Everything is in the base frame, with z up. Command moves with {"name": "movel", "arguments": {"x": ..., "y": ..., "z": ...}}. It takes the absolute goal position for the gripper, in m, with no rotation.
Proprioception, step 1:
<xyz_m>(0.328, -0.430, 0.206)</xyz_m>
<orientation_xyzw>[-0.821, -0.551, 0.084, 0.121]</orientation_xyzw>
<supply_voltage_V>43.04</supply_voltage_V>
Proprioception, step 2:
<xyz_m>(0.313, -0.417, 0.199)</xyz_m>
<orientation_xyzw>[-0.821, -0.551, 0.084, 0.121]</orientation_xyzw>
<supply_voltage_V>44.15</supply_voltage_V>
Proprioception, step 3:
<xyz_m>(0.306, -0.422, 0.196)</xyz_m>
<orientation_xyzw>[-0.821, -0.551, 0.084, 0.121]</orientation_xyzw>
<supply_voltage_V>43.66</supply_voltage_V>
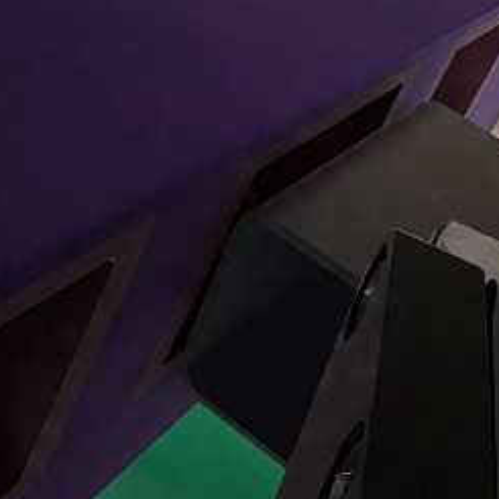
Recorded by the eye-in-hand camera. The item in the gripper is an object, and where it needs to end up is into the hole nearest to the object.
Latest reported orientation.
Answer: [-0.821, -0.551, 0.084, 0.121]
